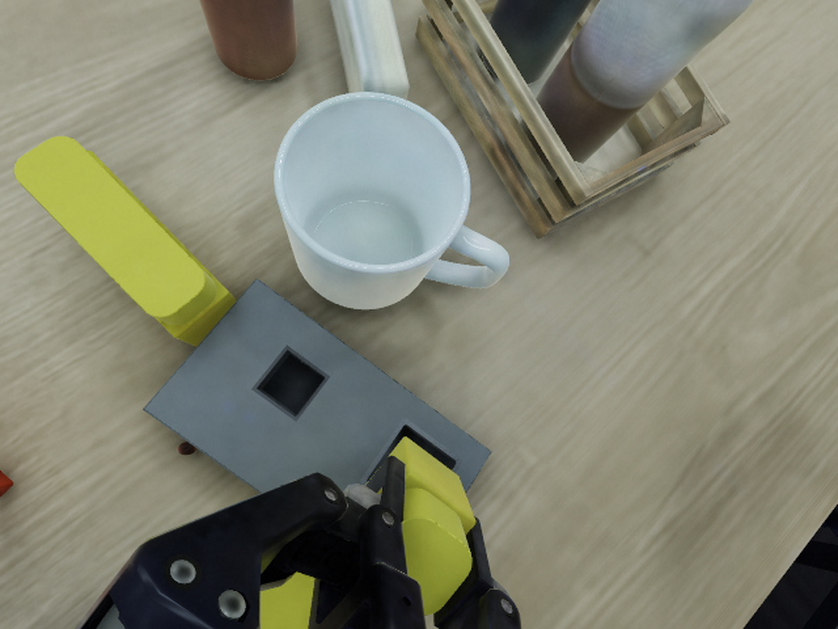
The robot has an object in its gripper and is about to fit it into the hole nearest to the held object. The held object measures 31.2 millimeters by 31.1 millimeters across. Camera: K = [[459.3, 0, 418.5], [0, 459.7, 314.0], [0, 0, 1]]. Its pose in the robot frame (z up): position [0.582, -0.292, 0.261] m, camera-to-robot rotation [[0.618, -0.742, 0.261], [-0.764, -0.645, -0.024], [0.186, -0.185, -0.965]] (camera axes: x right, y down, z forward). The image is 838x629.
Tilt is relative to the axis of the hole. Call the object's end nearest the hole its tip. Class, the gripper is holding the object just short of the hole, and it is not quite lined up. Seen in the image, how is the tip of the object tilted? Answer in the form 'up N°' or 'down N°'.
up 15°
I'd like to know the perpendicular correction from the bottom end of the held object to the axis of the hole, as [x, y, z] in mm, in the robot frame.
[4.8, -2.4, 0.0]
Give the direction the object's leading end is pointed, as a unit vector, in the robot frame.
[0.26, 0.08, -0.96]
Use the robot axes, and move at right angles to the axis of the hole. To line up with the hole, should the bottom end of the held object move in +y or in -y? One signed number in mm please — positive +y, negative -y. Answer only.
-2
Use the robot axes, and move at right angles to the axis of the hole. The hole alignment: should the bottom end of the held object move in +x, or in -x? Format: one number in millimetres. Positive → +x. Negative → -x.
5
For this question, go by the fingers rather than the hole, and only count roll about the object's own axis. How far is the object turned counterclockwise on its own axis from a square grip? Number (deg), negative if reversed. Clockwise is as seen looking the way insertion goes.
0
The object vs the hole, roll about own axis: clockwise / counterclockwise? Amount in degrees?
Clockwise, 1 degree
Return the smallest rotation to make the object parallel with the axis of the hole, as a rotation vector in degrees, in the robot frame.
[-5, 15, 0]
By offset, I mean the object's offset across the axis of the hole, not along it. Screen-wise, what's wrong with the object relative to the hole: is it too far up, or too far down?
It's too far down on the screen.
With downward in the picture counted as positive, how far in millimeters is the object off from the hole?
+2 mm
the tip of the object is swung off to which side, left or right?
right
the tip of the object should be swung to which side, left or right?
left
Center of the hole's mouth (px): (412, 471)
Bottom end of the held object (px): (410, 484)
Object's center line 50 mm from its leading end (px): (419, 551)
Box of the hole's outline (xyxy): [365, 423, 457, 520]
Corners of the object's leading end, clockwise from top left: (404, 435), (460, 477), (416, 532), (359, 491)
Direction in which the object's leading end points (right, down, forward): [-0.08, -0.07, 0.99]
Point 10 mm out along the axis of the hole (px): (416, 474)
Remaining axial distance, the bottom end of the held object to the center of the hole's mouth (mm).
Unclear from nearly end-on: probably 5 to 29 mm. A side view would settle it.
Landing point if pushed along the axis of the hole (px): (402, 476)
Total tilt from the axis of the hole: 16 degrees
